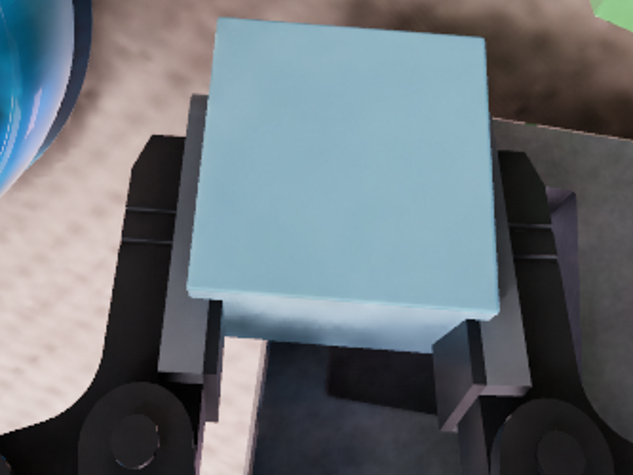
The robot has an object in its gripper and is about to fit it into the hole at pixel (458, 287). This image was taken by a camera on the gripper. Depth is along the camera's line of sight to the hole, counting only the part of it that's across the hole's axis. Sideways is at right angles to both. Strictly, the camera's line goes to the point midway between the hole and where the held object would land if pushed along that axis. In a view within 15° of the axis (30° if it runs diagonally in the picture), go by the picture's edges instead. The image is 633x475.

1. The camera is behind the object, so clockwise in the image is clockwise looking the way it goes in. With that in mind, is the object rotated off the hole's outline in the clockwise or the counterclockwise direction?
It's rotated off in the counterclockwise direction.

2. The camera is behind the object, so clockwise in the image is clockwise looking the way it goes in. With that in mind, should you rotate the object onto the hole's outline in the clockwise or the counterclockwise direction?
Rotate it in the clockwise direction.

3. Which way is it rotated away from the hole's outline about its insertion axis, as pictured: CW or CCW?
CCW

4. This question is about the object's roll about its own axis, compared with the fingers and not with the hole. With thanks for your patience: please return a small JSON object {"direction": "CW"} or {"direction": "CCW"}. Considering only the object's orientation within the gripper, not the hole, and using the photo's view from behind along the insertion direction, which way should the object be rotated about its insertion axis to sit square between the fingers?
{"direction": "CCW"}

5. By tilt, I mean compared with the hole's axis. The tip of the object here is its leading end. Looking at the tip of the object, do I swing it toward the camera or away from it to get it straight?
Toward

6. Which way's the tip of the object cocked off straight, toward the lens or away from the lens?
Away

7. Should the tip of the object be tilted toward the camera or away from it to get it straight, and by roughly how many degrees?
Toward the camera, 3°

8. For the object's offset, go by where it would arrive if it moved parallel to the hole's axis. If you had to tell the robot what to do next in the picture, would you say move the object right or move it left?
I'd say move it right.

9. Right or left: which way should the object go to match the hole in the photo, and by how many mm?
Right, 22 mm
